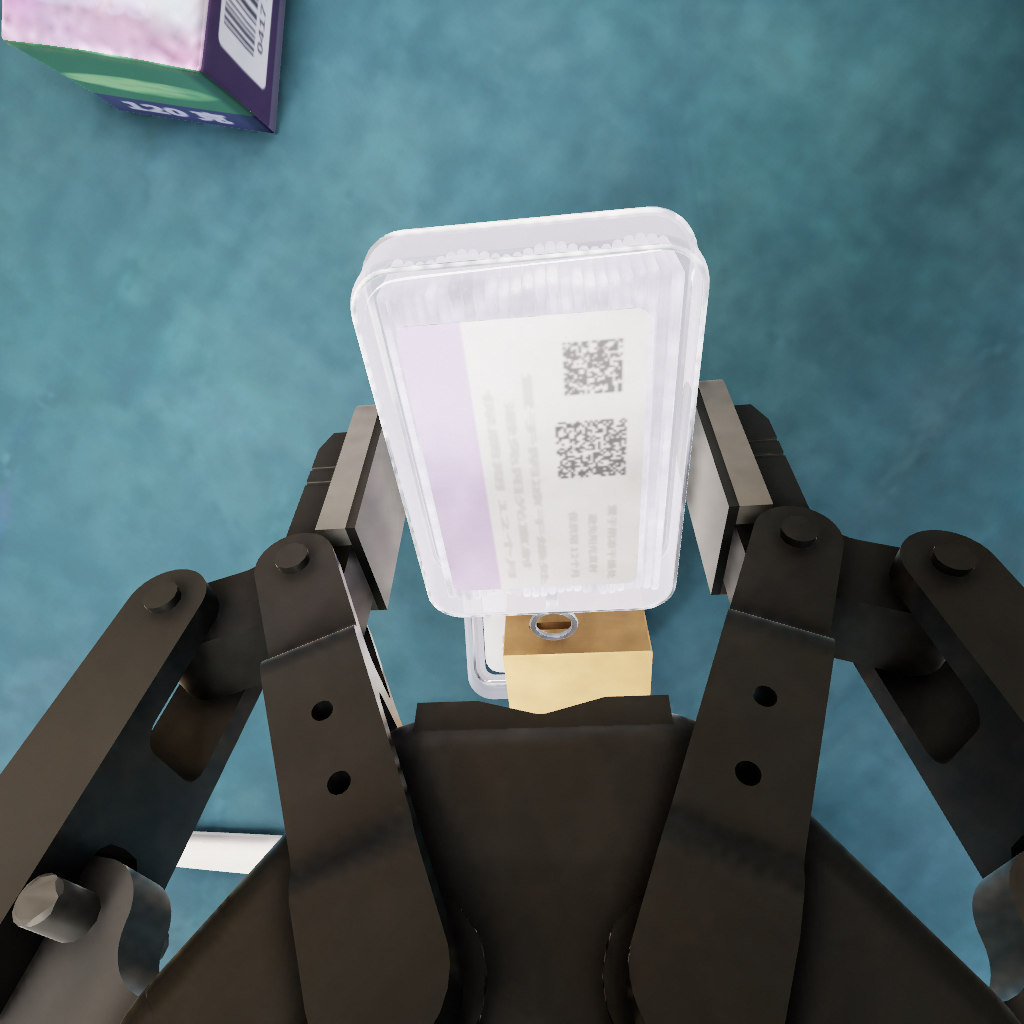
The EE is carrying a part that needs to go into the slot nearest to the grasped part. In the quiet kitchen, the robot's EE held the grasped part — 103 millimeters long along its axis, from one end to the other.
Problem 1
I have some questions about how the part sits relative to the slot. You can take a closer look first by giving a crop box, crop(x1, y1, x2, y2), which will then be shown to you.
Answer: crop(450, 490, 660, 700)
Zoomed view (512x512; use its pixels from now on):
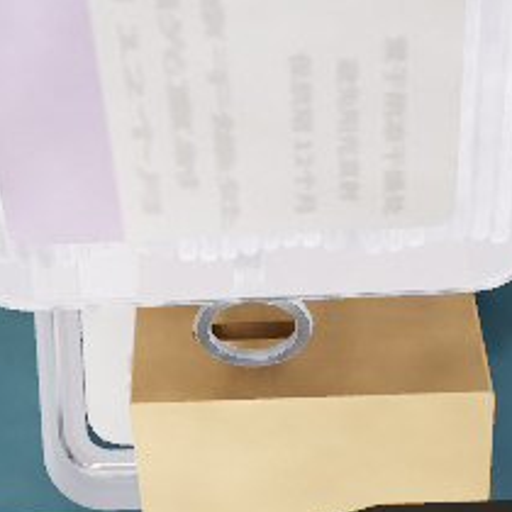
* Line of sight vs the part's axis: 38°
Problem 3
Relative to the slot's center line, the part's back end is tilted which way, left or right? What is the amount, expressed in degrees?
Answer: Left, 1°
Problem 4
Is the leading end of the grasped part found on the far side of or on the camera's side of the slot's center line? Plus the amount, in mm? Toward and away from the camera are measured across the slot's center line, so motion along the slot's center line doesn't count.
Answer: Camera's side, 6.2 mm
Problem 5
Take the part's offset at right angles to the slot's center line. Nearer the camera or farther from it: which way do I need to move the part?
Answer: Farther from it.
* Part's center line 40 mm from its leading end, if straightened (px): (236, 62)
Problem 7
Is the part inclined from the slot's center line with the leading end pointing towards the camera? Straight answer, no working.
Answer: No
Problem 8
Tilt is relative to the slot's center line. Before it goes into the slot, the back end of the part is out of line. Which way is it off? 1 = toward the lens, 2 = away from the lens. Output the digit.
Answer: 1
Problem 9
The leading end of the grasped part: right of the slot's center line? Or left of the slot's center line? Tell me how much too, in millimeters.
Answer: Right, 0.2 mm
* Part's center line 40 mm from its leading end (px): (234, 92)
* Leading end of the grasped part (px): (256, 363)
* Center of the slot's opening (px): (251, 330)
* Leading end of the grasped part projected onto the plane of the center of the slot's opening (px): (256, 370)
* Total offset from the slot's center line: 6.2 mm
